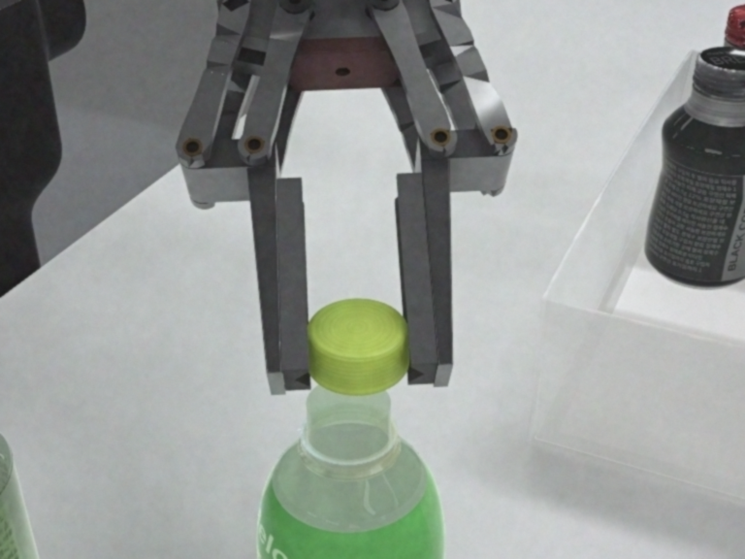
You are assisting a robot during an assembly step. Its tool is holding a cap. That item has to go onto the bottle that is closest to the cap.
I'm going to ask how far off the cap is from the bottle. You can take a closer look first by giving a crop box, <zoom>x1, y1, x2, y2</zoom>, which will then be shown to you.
<zoom>250, 290, 420, 460</zoom>
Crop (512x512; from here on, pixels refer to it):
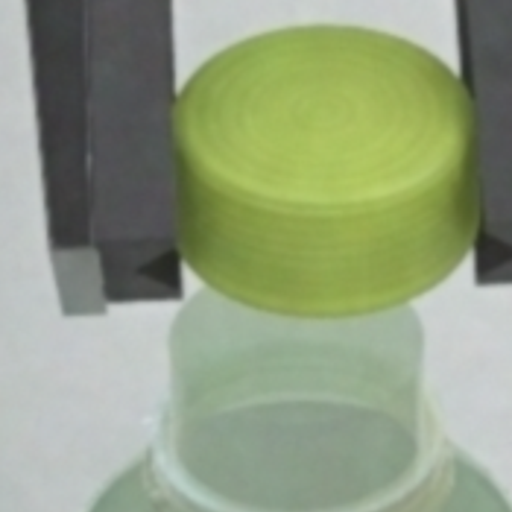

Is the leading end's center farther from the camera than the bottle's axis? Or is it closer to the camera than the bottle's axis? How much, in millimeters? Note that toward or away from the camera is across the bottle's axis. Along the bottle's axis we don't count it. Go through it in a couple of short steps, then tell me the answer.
Leading end at (324, 214), bottle at (296, 339)
Gap along the axis ≈ 14.2 mm
Pushed straight on, it lands at (326, 327)
Its miss has a component of 11.2 px farther from the camera
Scale that way ≈ 6.33 px/mm
Offset = 11.2 / 6.33 = 1.8 mm
So: 1.8 mm farther

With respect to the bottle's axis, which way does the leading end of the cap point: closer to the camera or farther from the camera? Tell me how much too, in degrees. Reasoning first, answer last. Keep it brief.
If it were straight, the cap would be seen about 53° from end-on
It's seen about 50° from end-on
Its top leans 53 - 50 = 3° closer to the camera, so its leading end points farther from the camera
So: 3 deg farther
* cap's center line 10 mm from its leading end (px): (323, 134)
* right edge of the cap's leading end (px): (480, 210)
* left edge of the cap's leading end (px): (168, 217)
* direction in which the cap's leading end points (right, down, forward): [0.01, 0.81, 0.59]
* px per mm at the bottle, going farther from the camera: 6.4
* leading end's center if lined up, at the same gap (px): (294, 225)
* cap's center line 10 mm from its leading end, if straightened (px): (323, 131)
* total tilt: 3 deg
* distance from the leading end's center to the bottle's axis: 3.5 mm
